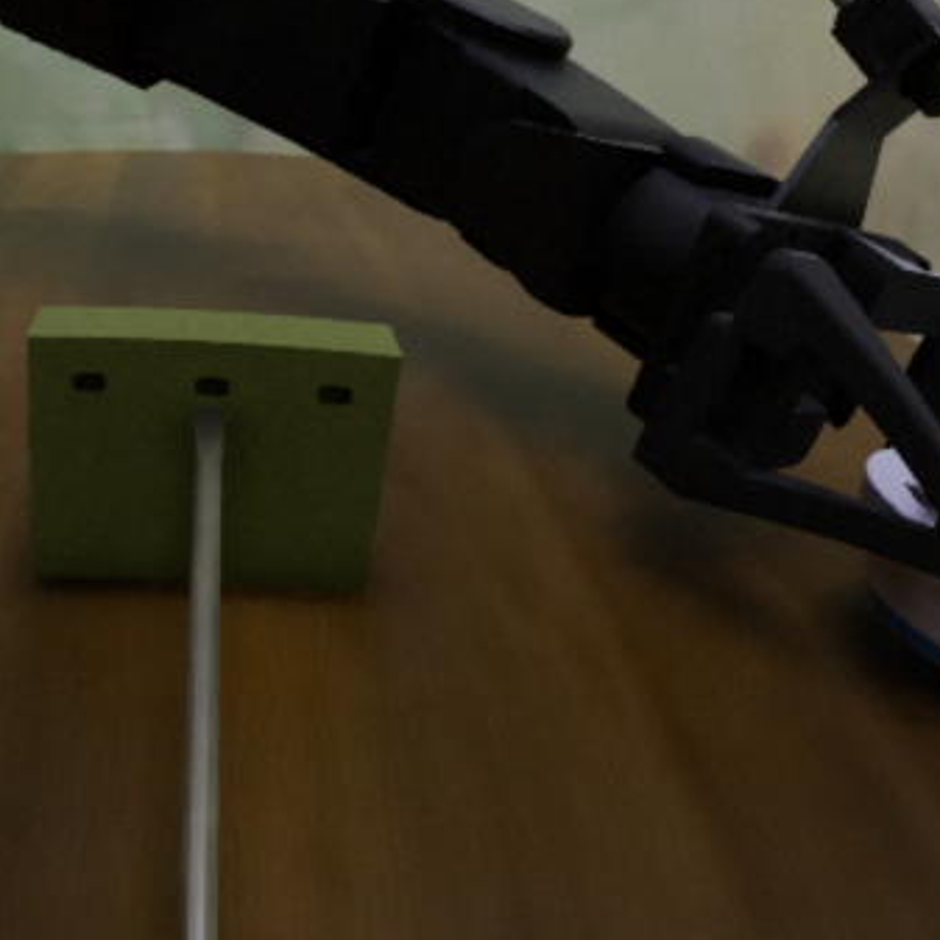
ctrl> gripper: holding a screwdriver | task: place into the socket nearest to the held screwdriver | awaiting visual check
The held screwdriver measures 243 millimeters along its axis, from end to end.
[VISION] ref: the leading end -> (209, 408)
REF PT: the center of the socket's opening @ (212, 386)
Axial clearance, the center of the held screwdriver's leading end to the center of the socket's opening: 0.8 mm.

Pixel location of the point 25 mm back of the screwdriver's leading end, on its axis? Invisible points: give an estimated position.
(207, 470)
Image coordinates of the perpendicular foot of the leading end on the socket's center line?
(212, 388)
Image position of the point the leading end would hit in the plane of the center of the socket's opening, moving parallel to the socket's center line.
(209, 407)
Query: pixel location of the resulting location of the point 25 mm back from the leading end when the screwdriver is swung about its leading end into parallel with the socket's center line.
(207, 456)
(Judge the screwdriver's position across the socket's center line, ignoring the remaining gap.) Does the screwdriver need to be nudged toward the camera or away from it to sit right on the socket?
Toward it
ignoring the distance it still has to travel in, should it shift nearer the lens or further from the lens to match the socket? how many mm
nearer the lens, 4.7 mm
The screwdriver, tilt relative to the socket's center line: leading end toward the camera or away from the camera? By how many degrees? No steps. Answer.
7° toward
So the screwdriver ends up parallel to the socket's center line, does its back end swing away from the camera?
no
